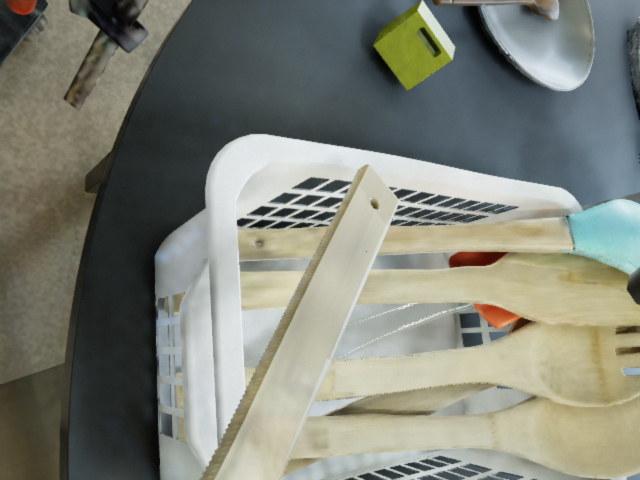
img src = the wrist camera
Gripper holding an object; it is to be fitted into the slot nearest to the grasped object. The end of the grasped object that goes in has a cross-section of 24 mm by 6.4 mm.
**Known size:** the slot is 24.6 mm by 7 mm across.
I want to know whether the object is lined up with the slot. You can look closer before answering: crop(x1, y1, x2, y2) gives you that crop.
crop(230, 0, 600, 370)
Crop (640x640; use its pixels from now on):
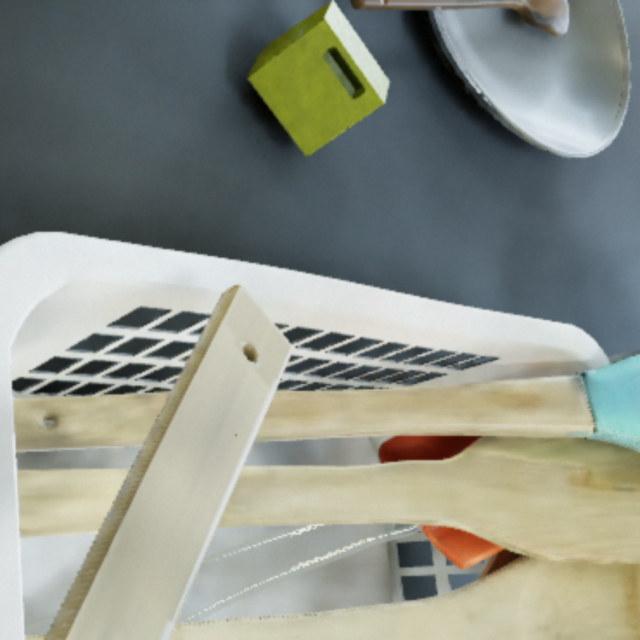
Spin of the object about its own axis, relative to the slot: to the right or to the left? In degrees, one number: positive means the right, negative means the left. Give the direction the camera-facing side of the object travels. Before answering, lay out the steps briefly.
Across its leading end, its midline runs from [232, 284] to [286, 352]
Matched to the slot, that would run from [233, 284] to [285, 352]
So it's rolled about 1° to the left
Answer: -1
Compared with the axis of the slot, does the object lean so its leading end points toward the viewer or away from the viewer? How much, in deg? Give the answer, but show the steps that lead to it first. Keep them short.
If it were straight, the object would be seen about 31° from end-on
It's seen about 32° from end-on
Its tail end leans 32 - 31 = 1° away from the viewer, so its leading end points toward the viewer
Answer: Toward, 1°
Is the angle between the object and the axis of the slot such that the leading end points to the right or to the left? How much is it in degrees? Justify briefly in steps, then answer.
Leading end at [259, 318]
50 mm back along its center line: [203, 427]
If it were straight, that would be at [221, 430]
The difference has a component of 18.3 px to the left
At about 4.57 px/mm, that's 18.3 / 4.57 = 4.0 mm
Its tail end leans asin(4.0 / 50) = 5° that way, so its leading end points to the right
Answer: Right, 5°
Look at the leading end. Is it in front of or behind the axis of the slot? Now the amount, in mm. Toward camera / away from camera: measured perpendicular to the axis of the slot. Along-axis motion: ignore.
In front, 2.7 mm
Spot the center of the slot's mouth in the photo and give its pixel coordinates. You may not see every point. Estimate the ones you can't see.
[344, 73]
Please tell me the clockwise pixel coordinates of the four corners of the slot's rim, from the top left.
[320, 54], [334, 44], [367, 91], [353, 101]
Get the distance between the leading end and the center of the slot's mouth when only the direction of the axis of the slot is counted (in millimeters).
221.3 mm
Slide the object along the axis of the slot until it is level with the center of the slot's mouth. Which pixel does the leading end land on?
[346, 67]
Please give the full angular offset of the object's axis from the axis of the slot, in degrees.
5°
